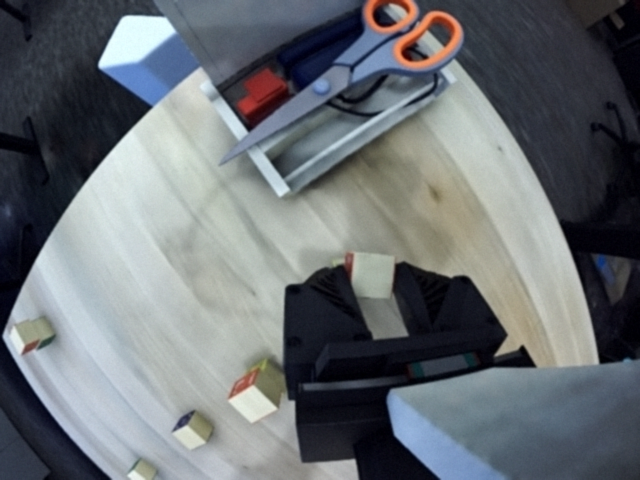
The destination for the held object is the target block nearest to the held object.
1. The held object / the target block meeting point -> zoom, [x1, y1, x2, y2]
[320, 210, 440, 330]
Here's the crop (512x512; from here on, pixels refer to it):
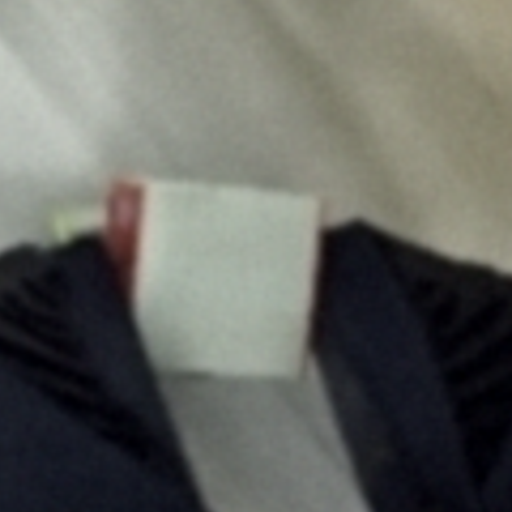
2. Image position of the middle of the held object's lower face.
[184, 264]
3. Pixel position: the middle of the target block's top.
[149, 303]
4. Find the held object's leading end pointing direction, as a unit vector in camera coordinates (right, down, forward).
[-0.08, 0.01, 1.00]
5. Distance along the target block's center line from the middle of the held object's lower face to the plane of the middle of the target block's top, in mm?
Hard to tell when looking along the axis: roughly 0 to 8 mm. A look from the side would settle it.
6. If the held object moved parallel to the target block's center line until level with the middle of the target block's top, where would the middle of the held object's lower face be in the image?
[182, 262]
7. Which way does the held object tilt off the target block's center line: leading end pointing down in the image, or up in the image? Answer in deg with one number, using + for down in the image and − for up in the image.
4
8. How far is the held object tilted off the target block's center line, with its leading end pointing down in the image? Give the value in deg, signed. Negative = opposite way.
4
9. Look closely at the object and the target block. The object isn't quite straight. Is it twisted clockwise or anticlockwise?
clockwise
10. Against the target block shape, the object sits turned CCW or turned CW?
CW
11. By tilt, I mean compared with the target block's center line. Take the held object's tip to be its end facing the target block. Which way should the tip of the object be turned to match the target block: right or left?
Right
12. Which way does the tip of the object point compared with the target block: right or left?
Left
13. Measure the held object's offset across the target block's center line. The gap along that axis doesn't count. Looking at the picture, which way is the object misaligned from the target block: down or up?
Up
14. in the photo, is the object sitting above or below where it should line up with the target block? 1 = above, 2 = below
1
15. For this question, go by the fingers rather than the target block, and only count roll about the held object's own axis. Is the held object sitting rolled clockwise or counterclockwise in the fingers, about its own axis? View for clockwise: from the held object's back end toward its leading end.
Clockwise
